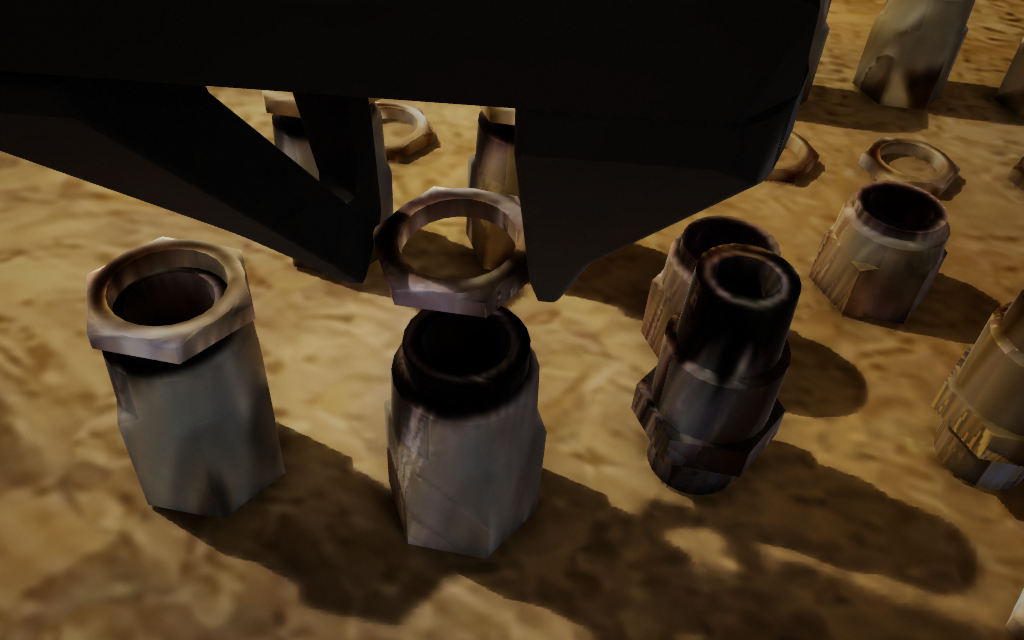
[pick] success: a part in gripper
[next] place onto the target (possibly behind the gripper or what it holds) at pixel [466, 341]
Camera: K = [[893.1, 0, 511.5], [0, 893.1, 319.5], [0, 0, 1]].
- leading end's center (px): x=459, y=255
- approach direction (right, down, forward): [-0.06, 0.73, 0.69]
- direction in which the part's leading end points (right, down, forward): [0.01, 0.67, 0.74]
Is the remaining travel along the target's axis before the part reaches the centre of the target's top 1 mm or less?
no
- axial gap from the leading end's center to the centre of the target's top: 10.8 mm
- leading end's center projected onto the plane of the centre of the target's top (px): x=458, y=304
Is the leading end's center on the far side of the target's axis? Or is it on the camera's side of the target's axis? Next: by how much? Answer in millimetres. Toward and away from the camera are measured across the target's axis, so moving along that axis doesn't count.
9.0 mm to the far side
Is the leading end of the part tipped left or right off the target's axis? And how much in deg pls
4° right
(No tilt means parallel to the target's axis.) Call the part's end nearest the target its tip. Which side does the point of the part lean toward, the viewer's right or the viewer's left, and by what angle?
The viewer's right, 4°
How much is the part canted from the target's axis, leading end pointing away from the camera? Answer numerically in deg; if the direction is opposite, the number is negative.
+5
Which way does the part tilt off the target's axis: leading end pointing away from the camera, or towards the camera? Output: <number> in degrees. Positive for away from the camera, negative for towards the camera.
+5
